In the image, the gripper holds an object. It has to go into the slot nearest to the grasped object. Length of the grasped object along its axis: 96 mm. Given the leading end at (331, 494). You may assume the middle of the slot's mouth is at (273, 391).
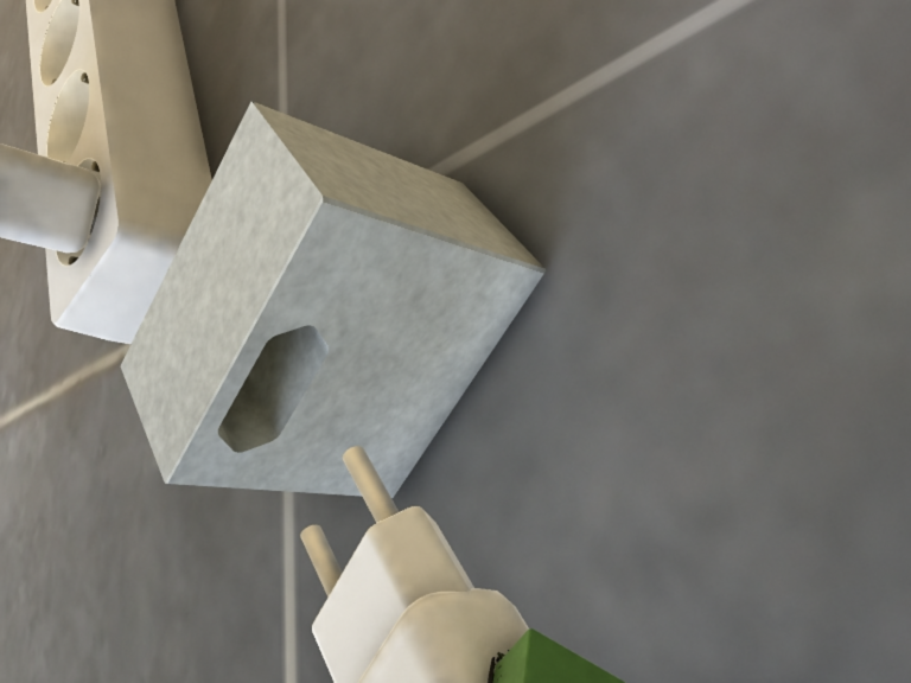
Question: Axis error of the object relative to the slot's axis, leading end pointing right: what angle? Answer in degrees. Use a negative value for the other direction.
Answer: 1.3
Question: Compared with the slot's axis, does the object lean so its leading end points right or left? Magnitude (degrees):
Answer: Right, 1.3°
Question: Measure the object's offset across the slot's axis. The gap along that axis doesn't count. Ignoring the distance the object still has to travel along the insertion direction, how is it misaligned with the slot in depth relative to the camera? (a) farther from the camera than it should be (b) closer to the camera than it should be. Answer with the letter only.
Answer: b
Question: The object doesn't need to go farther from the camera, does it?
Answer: Yes, it does.
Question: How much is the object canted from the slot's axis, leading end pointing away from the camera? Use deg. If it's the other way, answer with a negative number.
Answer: -0.3
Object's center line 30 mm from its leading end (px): (406, 642)
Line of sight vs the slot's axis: 46.1°
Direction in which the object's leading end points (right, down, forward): [-0.45, -0.61, 0.65]
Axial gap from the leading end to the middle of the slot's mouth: 33.0 mm
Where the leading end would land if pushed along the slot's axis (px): (265, 371)
